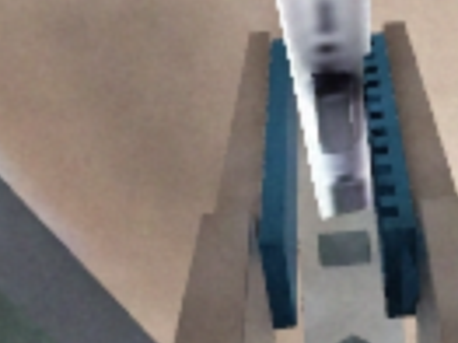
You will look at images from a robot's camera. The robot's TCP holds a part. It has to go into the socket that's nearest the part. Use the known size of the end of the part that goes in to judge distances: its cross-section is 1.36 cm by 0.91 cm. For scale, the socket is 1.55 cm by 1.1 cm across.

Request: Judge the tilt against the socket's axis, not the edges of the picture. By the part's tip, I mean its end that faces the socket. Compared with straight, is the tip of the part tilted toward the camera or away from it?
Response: The tip is tilted 9° away from the camera.
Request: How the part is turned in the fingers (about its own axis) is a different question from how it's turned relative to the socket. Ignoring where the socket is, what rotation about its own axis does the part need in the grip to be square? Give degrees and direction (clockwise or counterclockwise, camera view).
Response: 7° clockwise
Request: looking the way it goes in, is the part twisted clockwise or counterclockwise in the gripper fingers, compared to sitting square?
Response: counterclockwise
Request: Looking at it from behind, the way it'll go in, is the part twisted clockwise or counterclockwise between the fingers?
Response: counterclockwise
